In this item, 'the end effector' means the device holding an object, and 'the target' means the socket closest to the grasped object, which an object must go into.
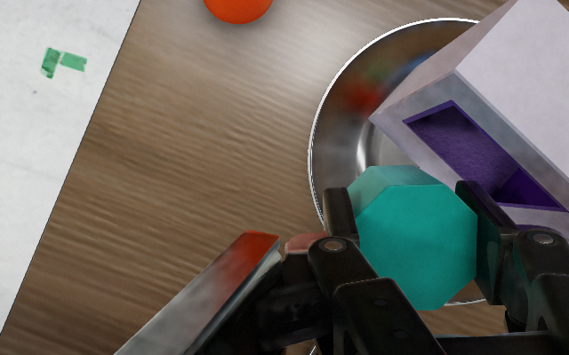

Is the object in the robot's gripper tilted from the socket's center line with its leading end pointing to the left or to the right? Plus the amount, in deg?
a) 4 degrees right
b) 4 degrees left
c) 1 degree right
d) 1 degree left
a
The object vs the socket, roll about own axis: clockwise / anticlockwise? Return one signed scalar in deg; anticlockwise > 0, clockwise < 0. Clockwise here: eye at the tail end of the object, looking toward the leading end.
-3
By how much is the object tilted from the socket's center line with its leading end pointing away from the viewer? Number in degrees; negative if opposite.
-10
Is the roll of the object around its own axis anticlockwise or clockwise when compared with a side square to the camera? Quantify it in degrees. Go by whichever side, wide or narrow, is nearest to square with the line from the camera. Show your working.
Across its leading end, its midline runs from [425, 169] to [464, 208]
Square to the camera, that would run from [423, 169] to [466, 209]
So it's rolled about 18° clockwise
So: Clockwise, 18 degrees
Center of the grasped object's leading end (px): [444, 189]
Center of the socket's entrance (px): [473, 160]
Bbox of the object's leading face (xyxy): [411, 161, 486, 224]
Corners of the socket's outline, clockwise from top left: [406, 123], [453, 105], [560, 207], [488, 201]
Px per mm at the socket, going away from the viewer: 1.0
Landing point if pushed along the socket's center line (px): [472, 159]
